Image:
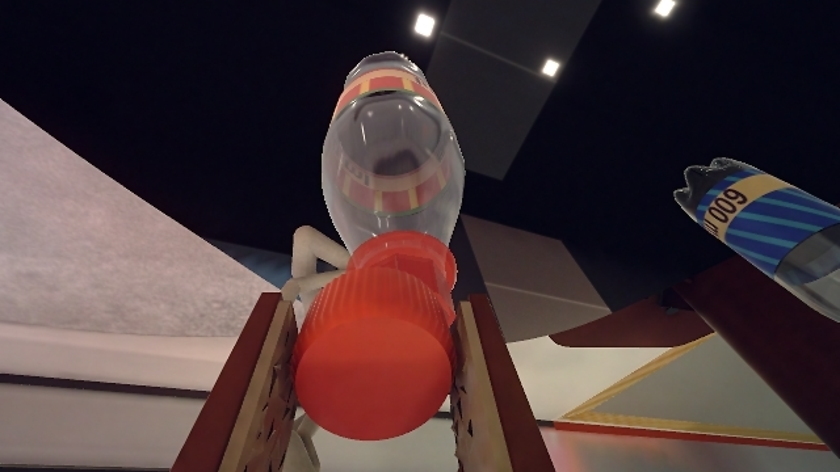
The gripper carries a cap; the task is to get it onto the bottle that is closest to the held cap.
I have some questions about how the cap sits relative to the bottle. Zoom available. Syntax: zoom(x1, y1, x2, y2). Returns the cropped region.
zoom(230, 160, 530, 460)
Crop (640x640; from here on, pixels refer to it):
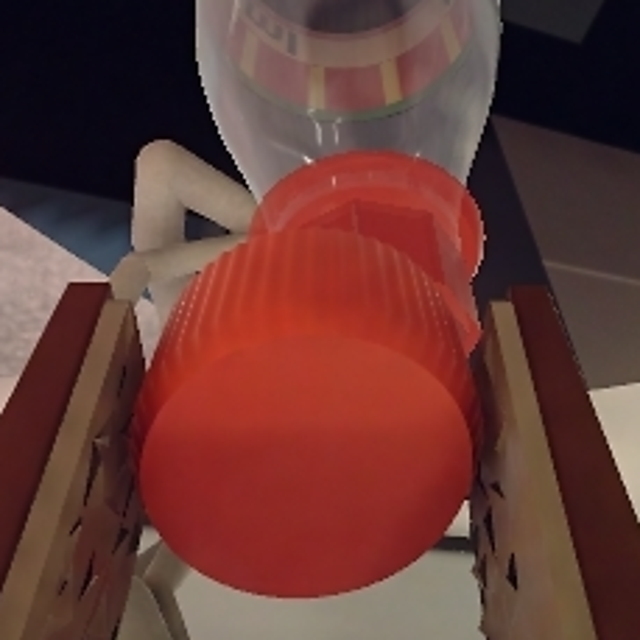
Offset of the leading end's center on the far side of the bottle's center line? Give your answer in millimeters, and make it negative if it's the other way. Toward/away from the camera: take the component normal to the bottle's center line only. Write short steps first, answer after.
Leading end at [312, 361], bottle at [375, 347]
Gap along the axis ≈ 6.6 mm
Pushed straight on, it lands at [312, 312]
Its miss has a component of 39.3 px towards the camera
Scale that way ≈ 5.87 px/mm
Offset = 39.3 / 5.87 = 6.7 mm
Final answer: -6.7
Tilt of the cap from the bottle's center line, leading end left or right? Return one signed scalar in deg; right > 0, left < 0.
-1
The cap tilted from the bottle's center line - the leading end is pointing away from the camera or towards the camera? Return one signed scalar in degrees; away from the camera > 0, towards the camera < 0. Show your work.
If it were straight, the cap would be seen about 52° from end-on
It's seen about 35° from end-on
Its tail end leans 52 - 35 = 17° towards the camera, so its leading end points away from the camera
Final answer: 17
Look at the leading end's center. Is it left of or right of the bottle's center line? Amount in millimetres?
6.9 mm left
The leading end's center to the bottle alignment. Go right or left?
Right
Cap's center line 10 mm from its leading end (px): [311, 427]
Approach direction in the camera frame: [-0.10, -0.59, 0.80]
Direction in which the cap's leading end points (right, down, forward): [-0.11, -0.33, 0.94]
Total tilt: 17°
